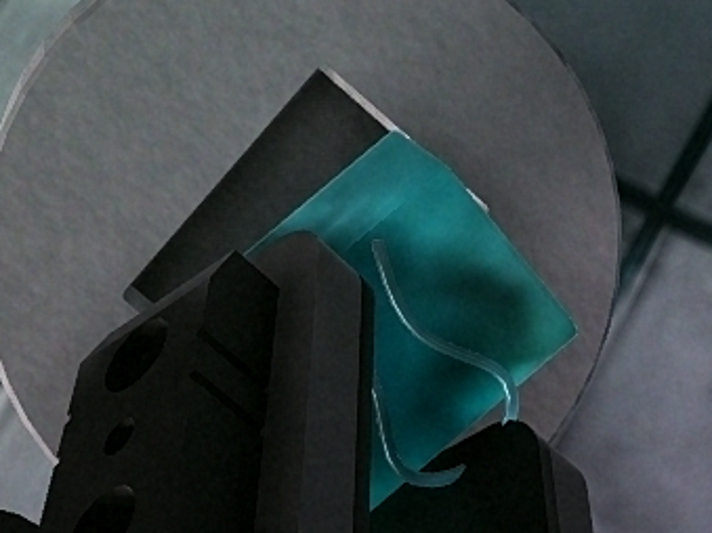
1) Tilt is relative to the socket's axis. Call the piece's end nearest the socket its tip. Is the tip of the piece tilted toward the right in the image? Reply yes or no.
no
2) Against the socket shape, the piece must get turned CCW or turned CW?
CCW
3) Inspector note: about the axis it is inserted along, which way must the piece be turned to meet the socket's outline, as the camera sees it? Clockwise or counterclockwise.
counterclockwise
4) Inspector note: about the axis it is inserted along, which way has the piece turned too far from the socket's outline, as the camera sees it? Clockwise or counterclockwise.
clockwise
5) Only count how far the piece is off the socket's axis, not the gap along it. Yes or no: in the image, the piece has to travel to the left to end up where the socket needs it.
Yes
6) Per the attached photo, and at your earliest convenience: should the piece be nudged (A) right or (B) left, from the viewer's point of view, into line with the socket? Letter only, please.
B
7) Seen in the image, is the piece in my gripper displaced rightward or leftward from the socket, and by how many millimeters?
Rightward, 1.3 mm
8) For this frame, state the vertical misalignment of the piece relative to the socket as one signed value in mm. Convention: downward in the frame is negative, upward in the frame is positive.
-1.8 mm
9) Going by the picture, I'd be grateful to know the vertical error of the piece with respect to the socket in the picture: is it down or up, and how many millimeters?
Down, 1.8 mm
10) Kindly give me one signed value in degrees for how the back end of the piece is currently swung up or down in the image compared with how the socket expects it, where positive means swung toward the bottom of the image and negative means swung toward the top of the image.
+7°
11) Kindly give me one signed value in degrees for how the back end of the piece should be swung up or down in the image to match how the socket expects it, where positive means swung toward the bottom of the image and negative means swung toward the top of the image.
-7°
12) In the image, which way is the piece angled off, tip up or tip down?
Tip up
